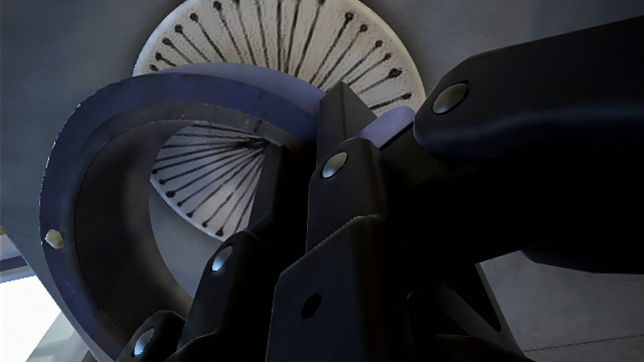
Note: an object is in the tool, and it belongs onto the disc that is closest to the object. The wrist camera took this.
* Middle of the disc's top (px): [277, 138]
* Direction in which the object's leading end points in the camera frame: [0.19, -0.33, 0.93]
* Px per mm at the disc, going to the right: 2.9
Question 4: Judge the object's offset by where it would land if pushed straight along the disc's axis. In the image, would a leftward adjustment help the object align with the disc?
No
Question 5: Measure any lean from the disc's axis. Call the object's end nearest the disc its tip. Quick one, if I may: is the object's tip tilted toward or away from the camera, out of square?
Away
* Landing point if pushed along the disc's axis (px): [255, 168]
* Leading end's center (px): [237, 222]
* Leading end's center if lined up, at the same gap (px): [264, 189]
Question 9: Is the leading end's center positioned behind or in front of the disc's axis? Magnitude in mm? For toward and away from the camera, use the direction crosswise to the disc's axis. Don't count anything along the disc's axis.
14 mm behind
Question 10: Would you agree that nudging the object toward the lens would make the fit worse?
No
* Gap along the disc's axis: 34 mm
